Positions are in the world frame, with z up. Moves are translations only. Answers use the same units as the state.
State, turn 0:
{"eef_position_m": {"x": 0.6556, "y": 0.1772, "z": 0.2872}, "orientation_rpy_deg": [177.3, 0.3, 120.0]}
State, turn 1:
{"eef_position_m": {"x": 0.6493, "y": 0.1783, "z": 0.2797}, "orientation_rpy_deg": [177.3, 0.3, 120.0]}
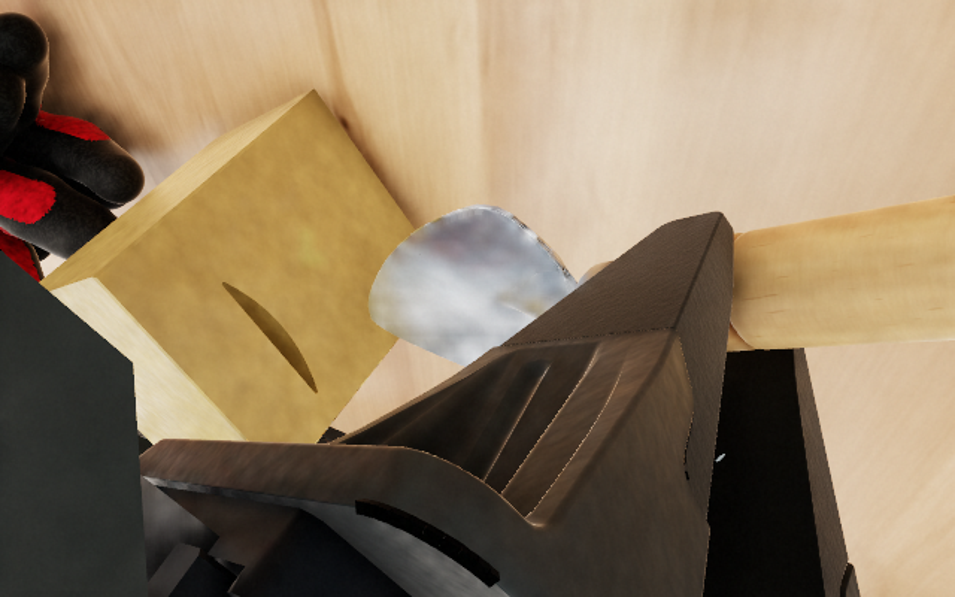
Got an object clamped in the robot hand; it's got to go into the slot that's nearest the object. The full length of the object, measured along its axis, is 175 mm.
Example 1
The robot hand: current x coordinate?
0.6493 m

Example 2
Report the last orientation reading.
[177.3, 0.3, 120.0]

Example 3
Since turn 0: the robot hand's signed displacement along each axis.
{"x": -0.0063, "y": 0.0011, "z": -0.0075}

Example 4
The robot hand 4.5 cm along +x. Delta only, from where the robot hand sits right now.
{"x": 0.0450, "y": 0.0000, "z": 0.0000}
